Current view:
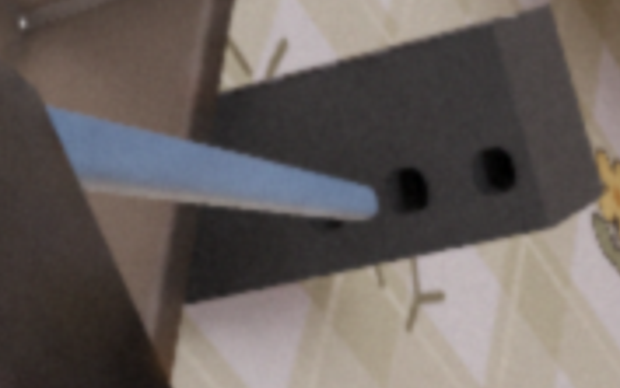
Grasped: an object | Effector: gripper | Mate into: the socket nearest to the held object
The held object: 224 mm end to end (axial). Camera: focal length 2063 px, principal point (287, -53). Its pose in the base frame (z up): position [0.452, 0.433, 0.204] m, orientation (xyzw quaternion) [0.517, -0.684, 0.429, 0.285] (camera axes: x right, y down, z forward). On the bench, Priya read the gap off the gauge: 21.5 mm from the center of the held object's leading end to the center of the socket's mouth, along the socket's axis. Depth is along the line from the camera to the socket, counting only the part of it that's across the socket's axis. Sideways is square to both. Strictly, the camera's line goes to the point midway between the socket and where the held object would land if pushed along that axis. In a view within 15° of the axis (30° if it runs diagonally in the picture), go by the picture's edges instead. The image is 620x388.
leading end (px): (362, 203)
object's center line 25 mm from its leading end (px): (315, 195)
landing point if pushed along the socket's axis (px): (422, 174)

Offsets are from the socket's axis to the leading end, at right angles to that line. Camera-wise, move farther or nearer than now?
Farther

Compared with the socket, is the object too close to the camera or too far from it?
Too close

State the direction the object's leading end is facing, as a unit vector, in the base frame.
[-0.19, -0.95, -0.25]

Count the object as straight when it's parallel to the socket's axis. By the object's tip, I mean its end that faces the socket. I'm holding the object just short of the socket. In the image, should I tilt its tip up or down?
Up

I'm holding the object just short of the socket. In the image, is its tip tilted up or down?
Down

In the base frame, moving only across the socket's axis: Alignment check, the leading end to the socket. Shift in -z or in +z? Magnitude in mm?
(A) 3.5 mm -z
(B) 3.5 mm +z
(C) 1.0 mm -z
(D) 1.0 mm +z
A

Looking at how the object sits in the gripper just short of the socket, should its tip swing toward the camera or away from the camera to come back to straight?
Its tip should swing 16.5° toward the camera.

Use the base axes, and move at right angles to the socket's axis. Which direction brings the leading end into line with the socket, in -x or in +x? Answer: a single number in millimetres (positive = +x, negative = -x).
-1.8

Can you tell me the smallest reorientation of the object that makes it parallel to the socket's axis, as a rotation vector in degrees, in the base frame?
[-15, 0, 11]

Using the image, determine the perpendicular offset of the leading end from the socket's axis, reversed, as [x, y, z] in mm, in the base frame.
[-1.8, 0.0, -3.5]
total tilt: 18.5°
